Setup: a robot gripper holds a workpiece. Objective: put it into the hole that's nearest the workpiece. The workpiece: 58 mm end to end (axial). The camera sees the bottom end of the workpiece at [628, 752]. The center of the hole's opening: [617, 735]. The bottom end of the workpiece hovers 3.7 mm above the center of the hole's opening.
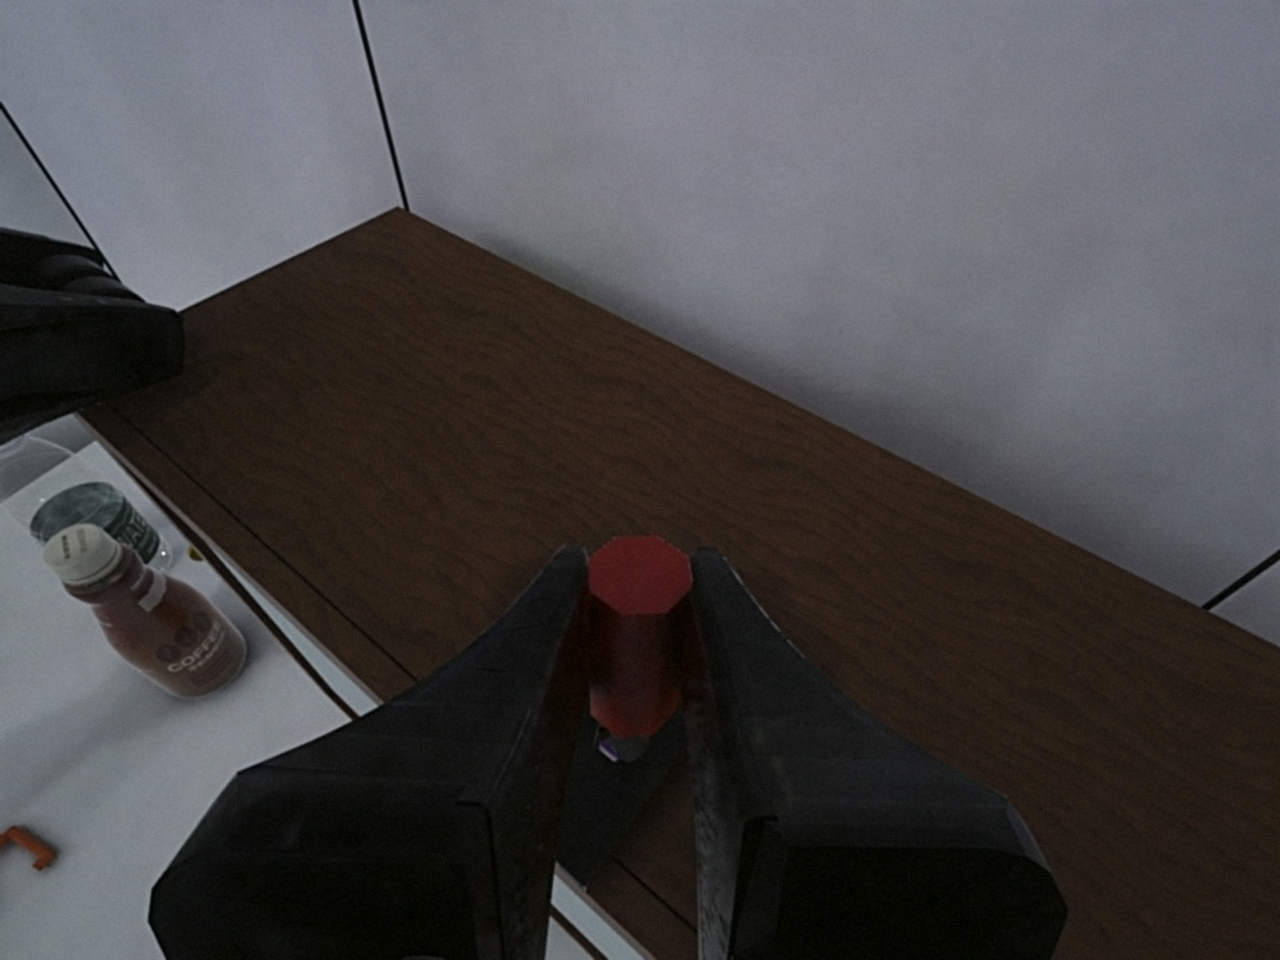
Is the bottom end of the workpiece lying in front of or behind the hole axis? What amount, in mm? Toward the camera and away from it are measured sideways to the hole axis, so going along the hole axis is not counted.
in front, 5 mm

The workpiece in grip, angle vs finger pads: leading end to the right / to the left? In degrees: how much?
left, 2 degrees

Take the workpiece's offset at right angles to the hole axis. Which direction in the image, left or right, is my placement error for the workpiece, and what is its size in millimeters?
Right, 2 mm

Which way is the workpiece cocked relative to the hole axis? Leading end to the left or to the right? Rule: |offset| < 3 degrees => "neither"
neither

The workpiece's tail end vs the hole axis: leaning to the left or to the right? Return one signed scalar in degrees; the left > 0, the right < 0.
-1

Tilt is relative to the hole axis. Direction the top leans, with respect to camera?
Away from the camera.

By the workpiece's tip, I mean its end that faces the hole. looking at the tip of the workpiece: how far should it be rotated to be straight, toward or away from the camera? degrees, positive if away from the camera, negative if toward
+9°

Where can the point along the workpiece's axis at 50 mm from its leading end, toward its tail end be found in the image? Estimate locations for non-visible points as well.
[637, 604]

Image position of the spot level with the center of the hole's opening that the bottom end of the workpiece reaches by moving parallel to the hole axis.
[628, 758]

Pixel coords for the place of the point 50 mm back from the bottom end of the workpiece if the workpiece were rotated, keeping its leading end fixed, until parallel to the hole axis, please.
[632, 649]
